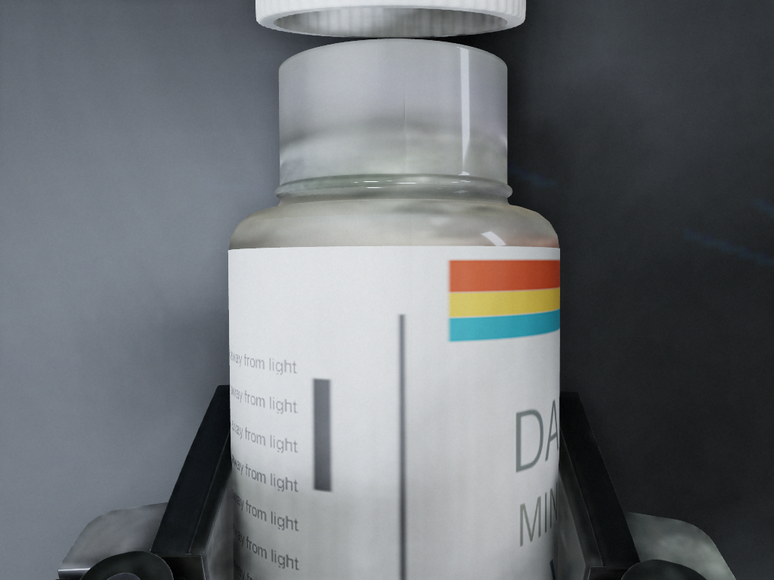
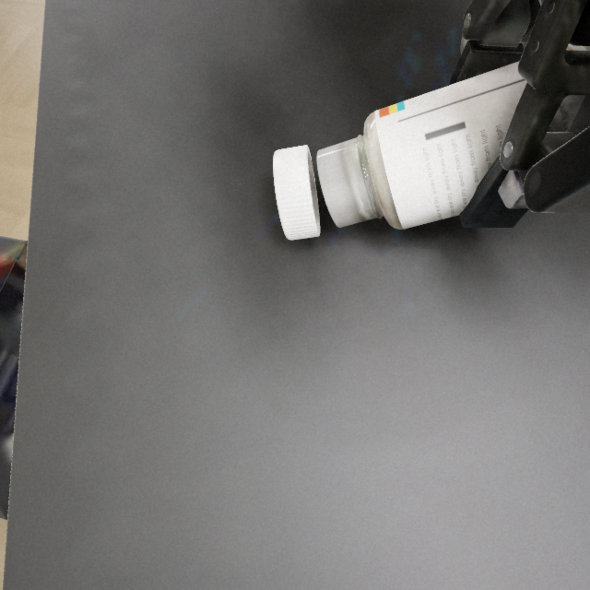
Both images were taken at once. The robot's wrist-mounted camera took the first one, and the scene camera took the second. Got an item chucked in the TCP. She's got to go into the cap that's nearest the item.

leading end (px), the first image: (392, 75)
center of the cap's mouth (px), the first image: (390, 24)
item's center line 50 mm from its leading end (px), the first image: (394, 397)
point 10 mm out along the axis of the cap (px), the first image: (390, 93)
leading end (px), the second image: (330, 189)
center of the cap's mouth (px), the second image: (313, 191)
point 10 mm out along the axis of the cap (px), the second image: (336, 188)
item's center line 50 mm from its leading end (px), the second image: (446, 154)
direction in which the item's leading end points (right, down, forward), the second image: [-0.92, 0.21, 0.32]
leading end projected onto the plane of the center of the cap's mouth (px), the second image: (314, 191)
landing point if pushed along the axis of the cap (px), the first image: (392, 25)
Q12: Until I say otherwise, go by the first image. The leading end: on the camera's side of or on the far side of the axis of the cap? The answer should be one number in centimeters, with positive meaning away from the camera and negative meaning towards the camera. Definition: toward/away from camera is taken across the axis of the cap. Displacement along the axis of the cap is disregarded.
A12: 0.07
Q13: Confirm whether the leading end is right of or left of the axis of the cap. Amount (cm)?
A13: right, 0.04 cm
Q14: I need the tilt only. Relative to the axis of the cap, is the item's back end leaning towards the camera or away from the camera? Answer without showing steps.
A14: towards
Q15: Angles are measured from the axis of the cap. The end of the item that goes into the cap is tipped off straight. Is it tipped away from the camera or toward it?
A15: away
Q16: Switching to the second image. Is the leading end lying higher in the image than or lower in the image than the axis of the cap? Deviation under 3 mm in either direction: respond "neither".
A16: neither
